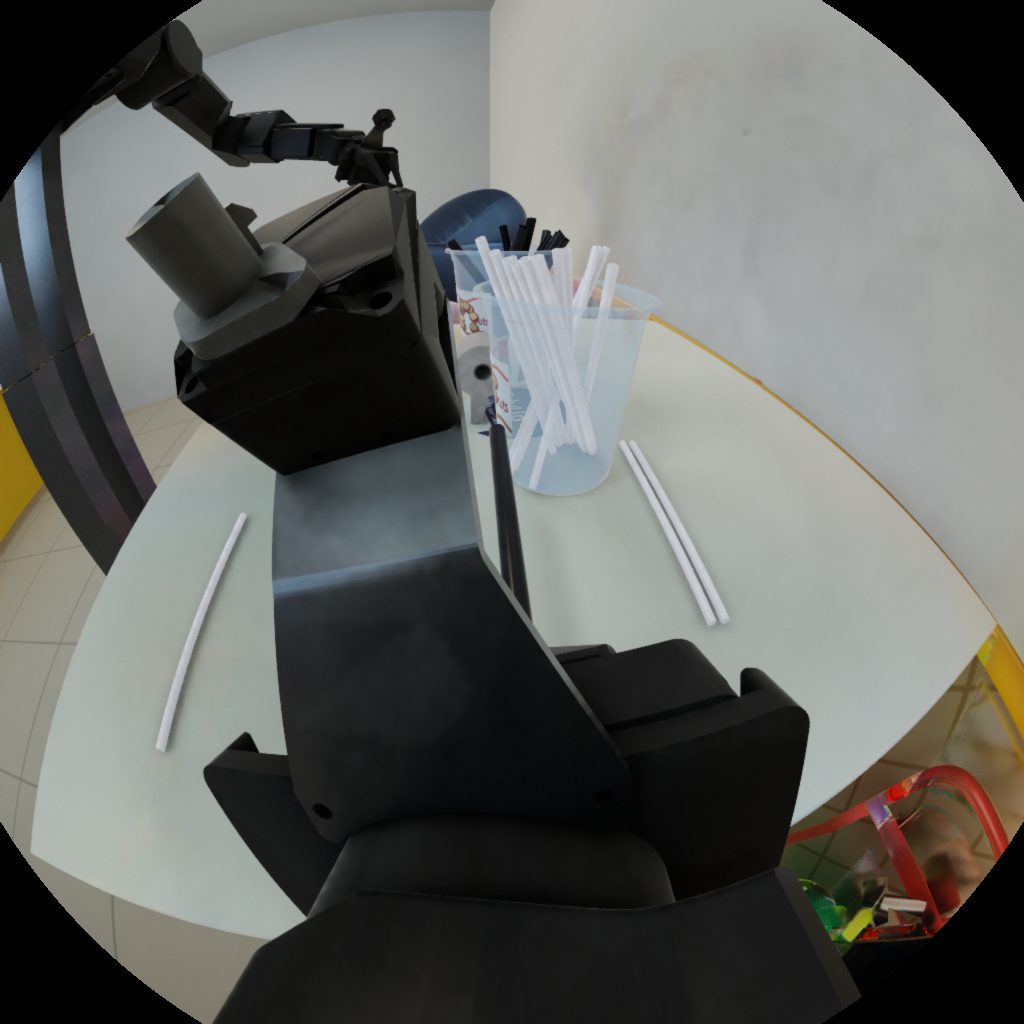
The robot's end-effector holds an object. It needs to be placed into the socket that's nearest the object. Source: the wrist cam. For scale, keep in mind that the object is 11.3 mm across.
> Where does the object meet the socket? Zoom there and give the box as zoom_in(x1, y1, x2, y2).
zoom_in(410, 340, 560, 490)
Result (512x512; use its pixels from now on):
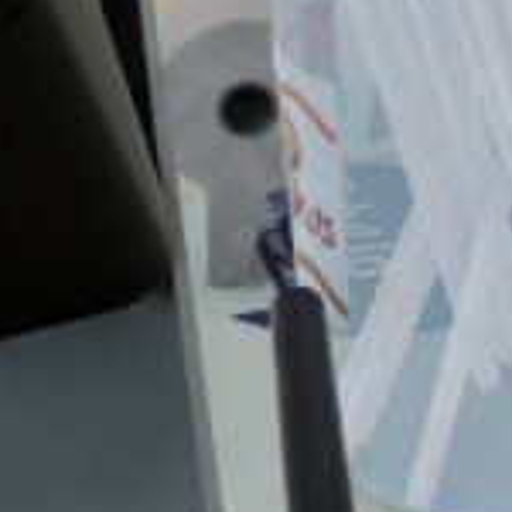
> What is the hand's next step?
Move the object 0.6 cm to the left. Then slide it straight in.
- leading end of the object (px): (297, 310)
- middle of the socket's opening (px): (247, 110)
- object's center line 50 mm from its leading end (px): (313, 451)
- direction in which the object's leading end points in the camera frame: [-0.08, -0.65, 0.75]
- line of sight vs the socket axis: 22°
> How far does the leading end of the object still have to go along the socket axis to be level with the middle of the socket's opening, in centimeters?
Unclear at this size: probably 10.4 to 14.4 cm. A closer look would help.
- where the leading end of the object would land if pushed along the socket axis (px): (269, 108)
